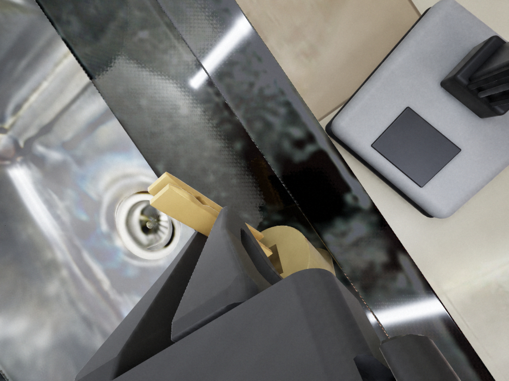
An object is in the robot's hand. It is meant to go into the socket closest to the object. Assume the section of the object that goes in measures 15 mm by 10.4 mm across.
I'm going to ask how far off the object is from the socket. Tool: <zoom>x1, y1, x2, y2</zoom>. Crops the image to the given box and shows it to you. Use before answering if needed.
<zoom>220, 210, 320, 310</zoom>
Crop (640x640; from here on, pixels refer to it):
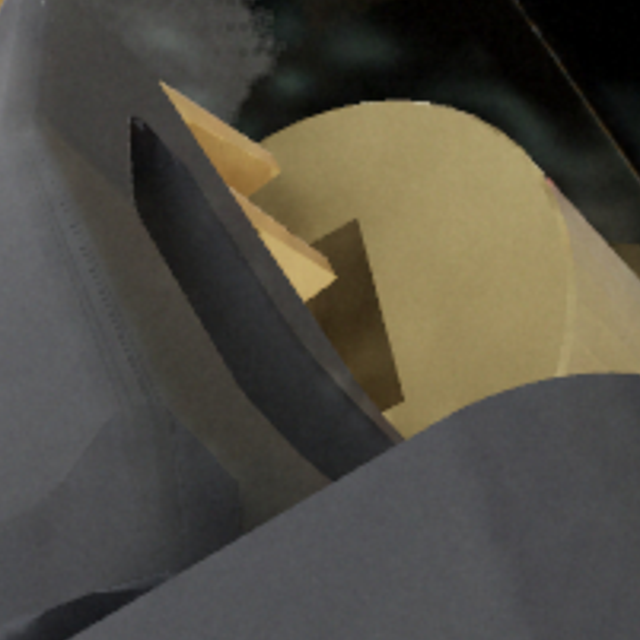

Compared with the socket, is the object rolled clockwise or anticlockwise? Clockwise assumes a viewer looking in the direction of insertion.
anticlockwise
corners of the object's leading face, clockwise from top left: [188, 217], [271, 154], [337, 278], [248, 344]

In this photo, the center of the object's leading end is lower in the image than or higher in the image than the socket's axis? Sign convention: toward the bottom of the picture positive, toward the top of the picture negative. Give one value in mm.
-4

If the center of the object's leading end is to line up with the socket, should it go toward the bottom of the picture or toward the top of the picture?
down

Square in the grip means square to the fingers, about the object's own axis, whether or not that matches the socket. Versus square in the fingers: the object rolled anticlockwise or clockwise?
anticlockwise

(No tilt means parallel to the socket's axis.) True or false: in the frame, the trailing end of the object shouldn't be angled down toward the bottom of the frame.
True

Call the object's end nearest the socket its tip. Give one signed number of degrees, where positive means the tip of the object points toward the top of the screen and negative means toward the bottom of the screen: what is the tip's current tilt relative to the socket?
6
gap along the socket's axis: 6 mm
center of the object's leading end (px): [260, 246]

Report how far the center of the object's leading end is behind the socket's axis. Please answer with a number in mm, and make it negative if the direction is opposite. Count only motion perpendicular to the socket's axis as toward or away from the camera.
+7

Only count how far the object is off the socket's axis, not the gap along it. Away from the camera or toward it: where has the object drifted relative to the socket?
Away from it
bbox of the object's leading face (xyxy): [188, 154, 337, 344]
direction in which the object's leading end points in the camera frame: [0.52, 0.46, 0.72]

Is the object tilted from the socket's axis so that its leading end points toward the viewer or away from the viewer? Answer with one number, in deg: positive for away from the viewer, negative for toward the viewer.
+12

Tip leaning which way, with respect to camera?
Away from the camera.
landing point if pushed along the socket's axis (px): [294, 276]
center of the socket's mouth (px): [305, 344]
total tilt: 14 degrees
